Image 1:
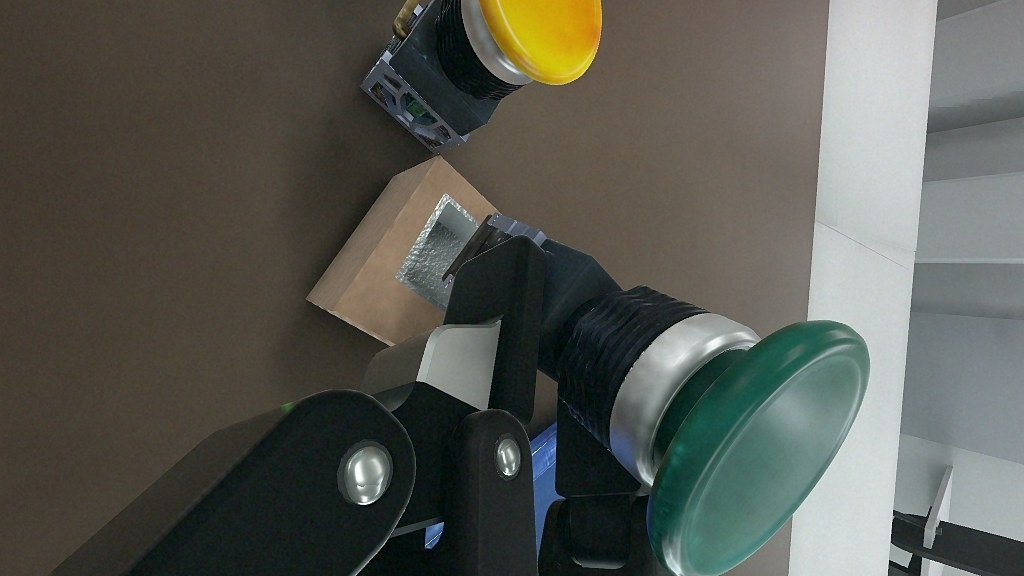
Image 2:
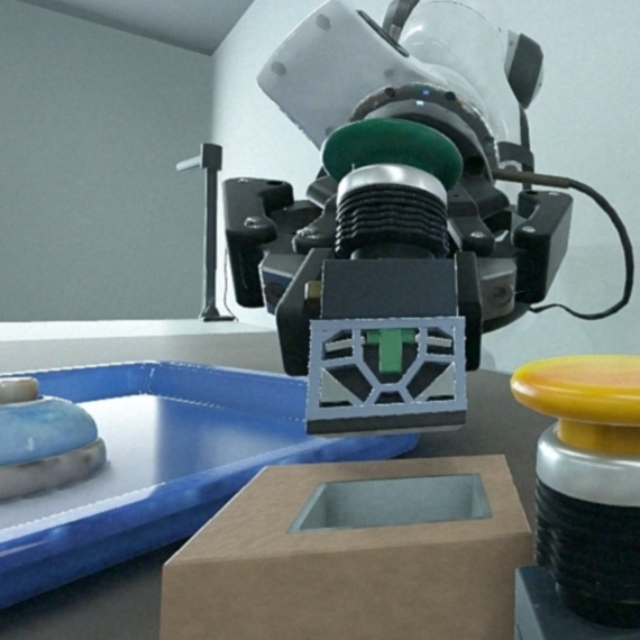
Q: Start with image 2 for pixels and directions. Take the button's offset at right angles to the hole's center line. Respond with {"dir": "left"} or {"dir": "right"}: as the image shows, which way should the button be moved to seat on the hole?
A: {"dir": "right"}
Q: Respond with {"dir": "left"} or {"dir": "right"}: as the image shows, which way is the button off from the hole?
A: {"dir": "left"}
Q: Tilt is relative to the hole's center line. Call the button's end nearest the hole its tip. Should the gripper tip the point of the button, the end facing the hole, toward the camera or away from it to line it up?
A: Away from it
